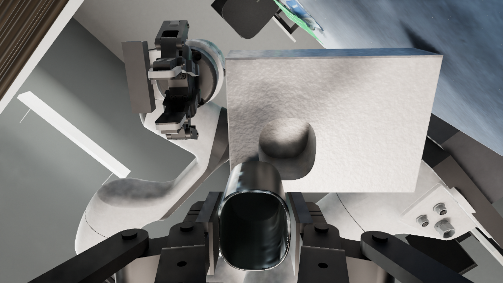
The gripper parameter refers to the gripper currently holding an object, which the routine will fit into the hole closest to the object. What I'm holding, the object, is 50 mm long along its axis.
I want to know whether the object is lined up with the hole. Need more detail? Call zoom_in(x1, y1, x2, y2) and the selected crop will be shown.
zoom_in(160, 50, 390, 280)
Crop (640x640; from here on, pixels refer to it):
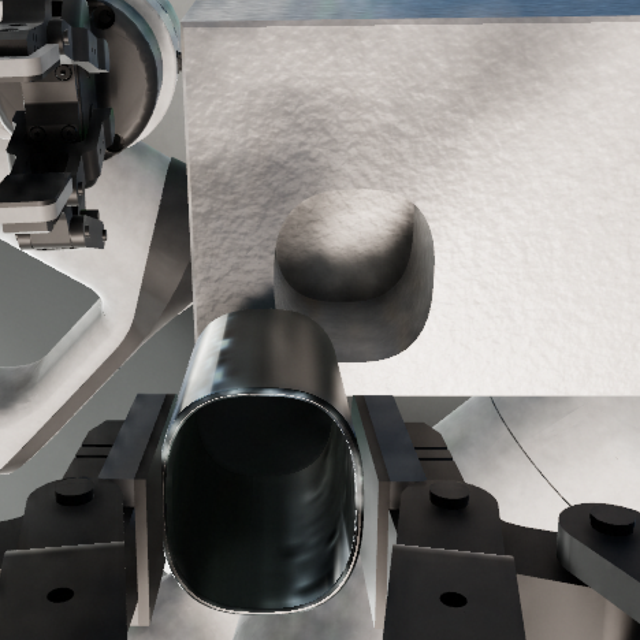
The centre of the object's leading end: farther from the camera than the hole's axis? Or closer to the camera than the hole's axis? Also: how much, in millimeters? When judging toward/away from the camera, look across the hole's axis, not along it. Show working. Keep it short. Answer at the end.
Leading end at [264, 393], hole at [353, 279]
Gap along the axis ≈ 6.0 mm
Pushed straight in, it lands at [264, 378]
Its miss has a component of 93.8 px farther from the camera
Scale that way ≈ 4.25 px/mm
Offset = 93.8 / 4.25 = 22.1 mm
Answer: farther, 22.1 mm
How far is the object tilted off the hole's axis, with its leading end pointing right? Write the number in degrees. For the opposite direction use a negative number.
-1
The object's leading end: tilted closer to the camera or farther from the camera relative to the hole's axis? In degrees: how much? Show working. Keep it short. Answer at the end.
If it were straight, the object would be seen about 31° from end-on
It's seen about 20° from end-on
Its rear end leans 31 - 20 = 11° closer to the camera, so its leading end points farther from the camera
Answer: farther, 11°
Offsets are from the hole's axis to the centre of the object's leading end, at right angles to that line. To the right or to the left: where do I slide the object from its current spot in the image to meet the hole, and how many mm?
To the right, 19.9 mm
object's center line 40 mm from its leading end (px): [261, 477]
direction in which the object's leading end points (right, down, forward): [0.02, -0.19, 0.98]
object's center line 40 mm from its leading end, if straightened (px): [260, 520]
